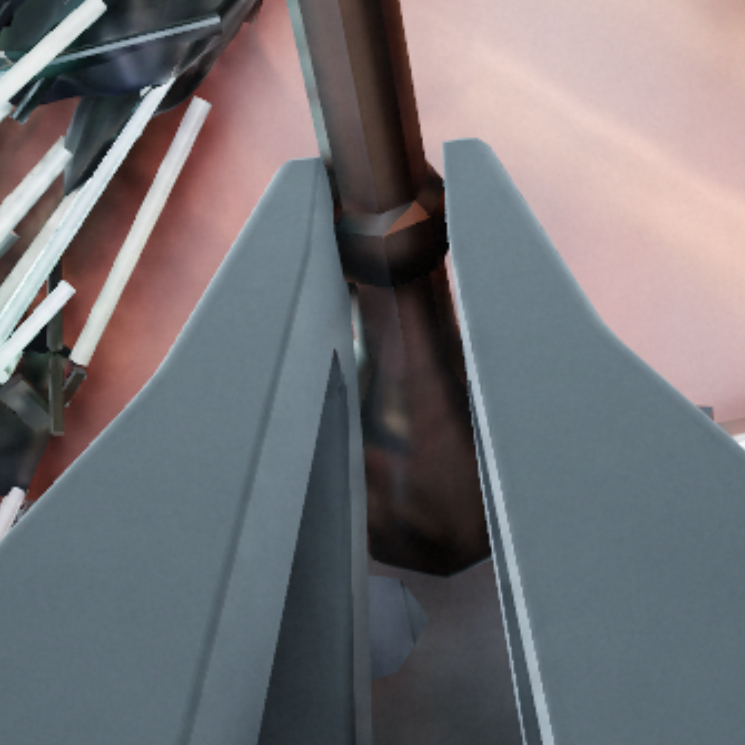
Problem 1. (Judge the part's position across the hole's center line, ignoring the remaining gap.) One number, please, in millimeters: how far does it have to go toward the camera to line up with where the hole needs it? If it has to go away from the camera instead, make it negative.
+2.3 mm
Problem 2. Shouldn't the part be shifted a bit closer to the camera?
Yes
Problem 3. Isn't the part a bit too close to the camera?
No
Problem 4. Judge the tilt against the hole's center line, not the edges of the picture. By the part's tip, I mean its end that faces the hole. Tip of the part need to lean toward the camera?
Yes
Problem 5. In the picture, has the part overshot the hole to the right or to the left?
It has overshot to the right.
